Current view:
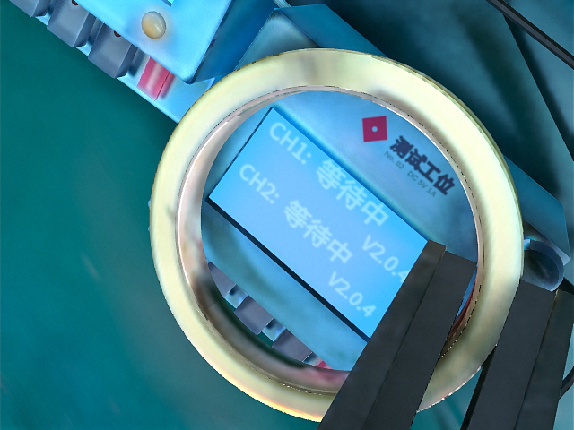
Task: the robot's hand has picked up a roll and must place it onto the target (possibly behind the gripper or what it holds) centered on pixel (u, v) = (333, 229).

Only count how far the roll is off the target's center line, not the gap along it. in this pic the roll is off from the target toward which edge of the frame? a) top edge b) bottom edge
a
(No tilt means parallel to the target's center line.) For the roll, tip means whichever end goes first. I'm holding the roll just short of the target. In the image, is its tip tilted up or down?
Down
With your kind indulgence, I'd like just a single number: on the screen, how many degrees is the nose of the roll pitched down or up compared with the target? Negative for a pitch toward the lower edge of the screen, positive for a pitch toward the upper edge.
-7°
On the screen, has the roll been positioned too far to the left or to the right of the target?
It has been positioned too far to the right.
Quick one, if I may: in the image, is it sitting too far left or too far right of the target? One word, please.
right
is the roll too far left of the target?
no
